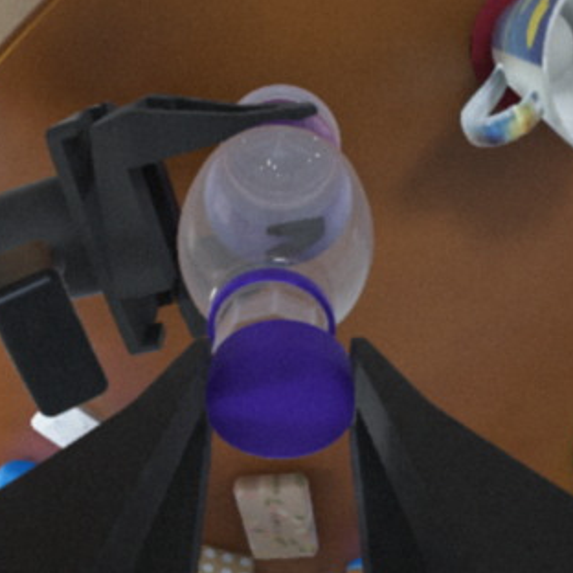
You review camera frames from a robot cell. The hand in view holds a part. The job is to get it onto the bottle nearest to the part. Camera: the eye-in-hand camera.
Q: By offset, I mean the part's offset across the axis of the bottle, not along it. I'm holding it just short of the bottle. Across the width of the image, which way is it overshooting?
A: To the right.
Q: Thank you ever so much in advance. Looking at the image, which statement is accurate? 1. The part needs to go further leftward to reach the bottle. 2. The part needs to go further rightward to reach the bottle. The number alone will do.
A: 1
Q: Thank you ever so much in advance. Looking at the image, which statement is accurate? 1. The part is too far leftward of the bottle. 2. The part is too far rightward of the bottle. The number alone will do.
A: 2
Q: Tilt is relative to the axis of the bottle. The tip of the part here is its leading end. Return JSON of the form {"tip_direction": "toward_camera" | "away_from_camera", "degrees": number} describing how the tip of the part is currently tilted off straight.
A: {"tip_direction": "toward_camera", "degrees": 4}
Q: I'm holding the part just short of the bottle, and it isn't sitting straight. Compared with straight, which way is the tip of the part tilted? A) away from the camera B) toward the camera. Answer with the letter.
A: B
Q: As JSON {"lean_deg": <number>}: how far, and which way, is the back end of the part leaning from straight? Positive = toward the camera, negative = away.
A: {"lean_deg": -4}
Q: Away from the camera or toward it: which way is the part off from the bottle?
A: away
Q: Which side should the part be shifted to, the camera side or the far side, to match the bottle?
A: The camera side, 2.7 mm.
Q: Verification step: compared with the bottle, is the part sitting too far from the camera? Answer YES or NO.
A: YES
